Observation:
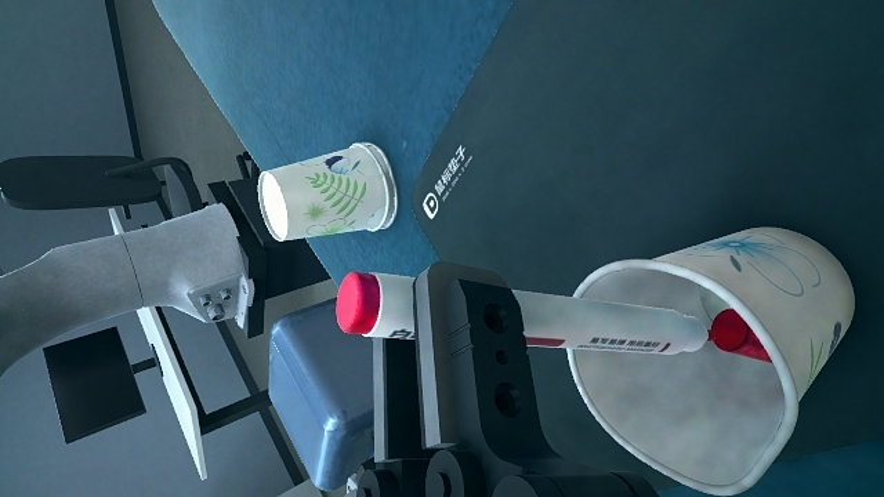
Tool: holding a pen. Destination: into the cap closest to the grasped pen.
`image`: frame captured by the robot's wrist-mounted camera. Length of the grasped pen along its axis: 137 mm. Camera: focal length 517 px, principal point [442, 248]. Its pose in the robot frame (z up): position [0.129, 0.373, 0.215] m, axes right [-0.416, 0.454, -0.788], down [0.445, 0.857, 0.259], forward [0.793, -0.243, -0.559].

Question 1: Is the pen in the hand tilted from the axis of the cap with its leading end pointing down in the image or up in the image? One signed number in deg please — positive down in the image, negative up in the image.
-5

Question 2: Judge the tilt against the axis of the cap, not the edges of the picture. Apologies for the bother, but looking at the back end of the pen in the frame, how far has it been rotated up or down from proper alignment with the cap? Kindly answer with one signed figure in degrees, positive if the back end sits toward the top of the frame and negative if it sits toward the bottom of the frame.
-5°

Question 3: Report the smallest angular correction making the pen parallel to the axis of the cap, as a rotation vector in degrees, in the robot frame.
[11, 6, 4]

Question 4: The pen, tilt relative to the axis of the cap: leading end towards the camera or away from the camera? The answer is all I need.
Away

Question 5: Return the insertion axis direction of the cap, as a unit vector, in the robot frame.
[0.00, 0.54, -0.84]

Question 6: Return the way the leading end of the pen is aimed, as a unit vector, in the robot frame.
[0.13, 0.38, -0.92]

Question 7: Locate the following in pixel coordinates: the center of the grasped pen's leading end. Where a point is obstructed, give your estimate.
[711, 335]

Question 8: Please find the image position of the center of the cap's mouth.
[729, 329]

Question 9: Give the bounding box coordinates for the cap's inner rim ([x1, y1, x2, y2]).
[712, 311, 746, 349]

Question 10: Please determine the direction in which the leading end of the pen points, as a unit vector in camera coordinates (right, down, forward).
[0.84, 0.14, 0.52]

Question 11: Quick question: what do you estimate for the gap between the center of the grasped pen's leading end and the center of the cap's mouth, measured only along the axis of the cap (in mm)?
7 mm

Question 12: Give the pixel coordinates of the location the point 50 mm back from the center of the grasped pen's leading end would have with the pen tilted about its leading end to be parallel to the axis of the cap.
[596, 305]

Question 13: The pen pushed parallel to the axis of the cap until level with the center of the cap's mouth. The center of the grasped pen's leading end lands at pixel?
[726, 339]
